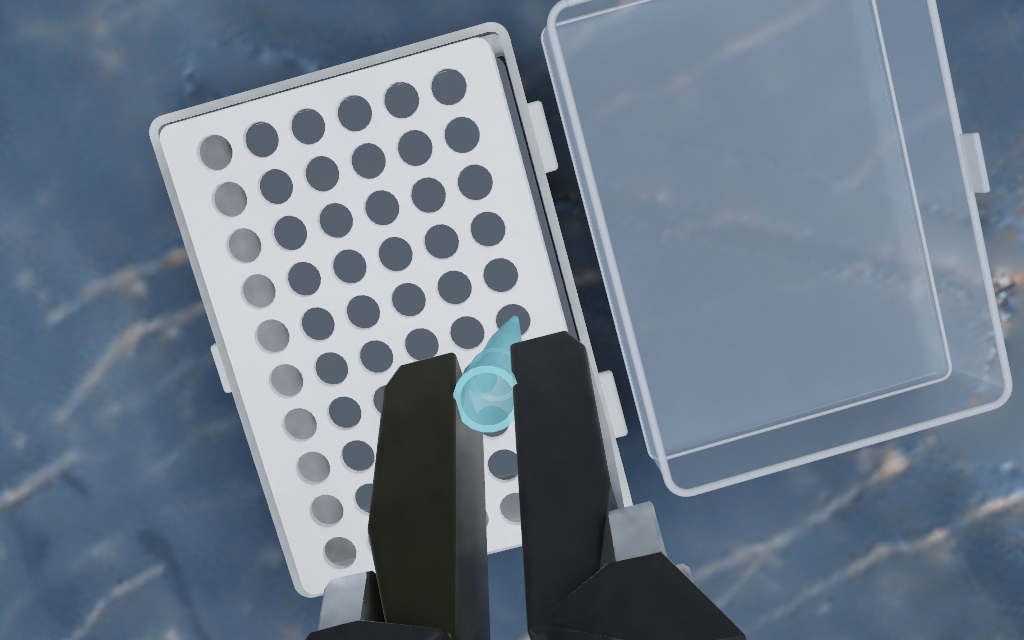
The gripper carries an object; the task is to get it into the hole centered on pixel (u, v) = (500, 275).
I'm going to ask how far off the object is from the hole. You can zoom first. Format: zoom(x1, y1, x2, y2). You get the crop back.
zoom(440, 250, 590, 400)
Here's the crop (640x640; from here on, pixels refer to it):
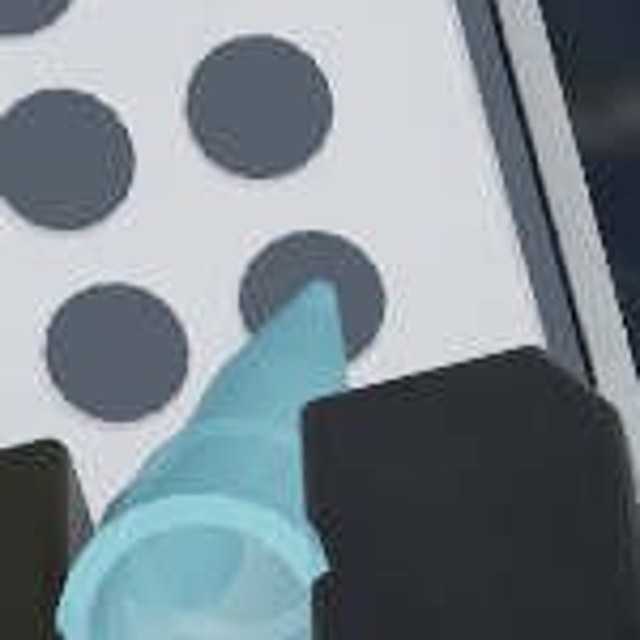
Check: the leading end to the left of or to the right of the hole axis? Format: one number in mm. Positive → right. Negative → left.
3.7
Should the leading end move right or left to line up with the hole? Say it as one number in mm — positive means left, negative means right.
3.7
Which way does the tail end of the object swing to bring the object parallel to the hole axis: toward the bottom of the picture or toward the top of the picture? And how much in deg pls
1° down
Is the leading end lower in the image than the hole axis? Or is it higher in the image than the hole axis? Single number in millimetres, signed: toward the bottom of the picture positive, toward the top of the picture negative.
6.6
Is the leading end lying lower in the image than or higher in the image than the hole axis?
Lower
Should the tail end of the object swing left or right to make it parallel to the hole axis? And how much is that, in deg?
1° right
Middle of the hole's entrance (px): [257, 110]
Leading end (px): [318, 297]
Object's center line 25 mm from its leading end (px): [286, 388]
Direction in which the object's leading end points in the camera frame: [0.06, -0.15, 0.99]
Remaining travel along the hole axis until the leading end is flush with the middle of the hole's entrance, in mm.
Unclear when looking along the axis: about 9 to 33 mm. A look from the side would settle it.
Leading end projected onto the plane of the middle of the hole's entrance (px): [329, 237]
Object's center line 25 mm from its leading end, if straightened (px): [301, 394]
